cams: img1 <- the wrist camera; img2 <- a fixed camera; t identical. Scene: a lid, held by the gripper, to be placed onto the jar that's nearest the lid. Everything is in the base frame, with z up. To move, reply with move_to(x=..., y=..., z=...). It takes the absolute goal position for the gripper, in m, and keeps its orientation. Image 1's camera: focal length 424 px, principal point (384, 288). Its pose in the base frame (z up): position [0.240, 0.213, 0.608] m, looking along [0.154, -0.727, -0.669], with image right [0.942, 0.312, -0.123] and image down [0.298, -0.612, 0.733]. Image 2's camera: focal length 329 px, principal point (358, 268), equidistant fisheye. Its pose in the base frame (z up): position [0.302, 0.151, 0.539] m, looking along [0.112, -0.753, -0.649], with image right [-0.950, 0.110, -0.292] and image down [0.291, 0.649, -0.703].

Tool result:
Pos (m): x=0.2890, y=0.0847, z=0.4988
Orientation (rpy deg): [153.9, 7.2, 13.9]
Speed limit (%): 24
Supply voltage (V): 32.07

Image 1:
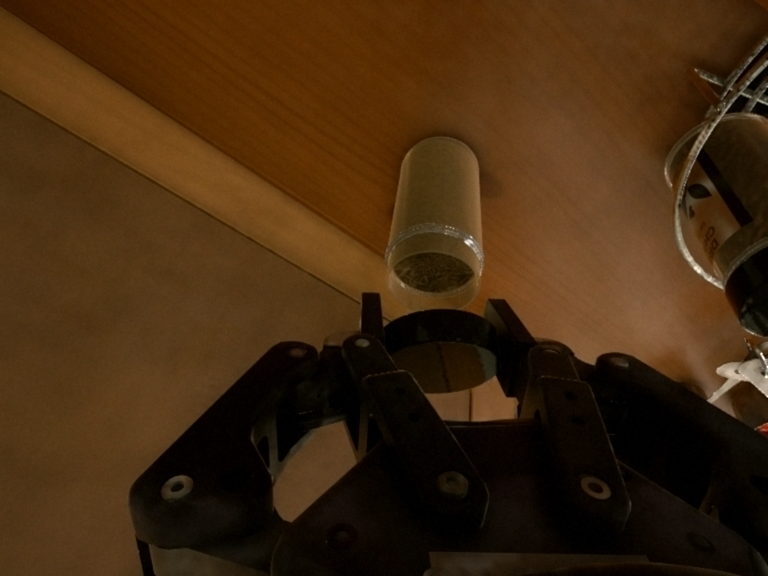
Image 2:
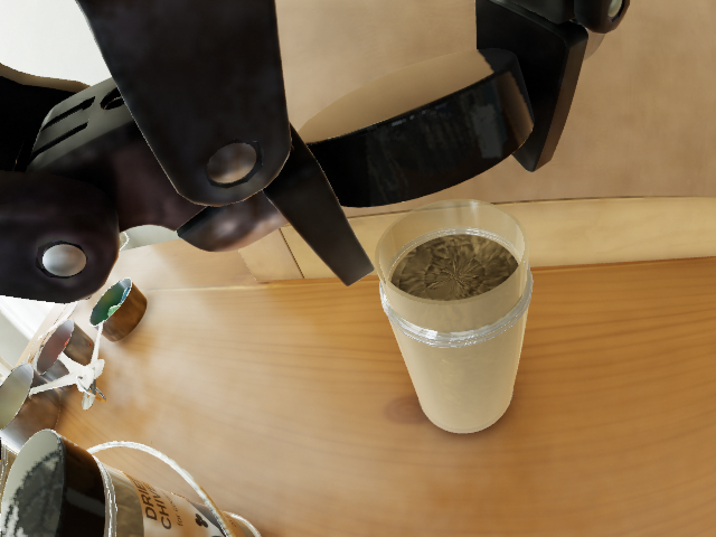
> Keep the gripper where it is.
move_to(x=0.2890, y=0.0847, z=0.4988)
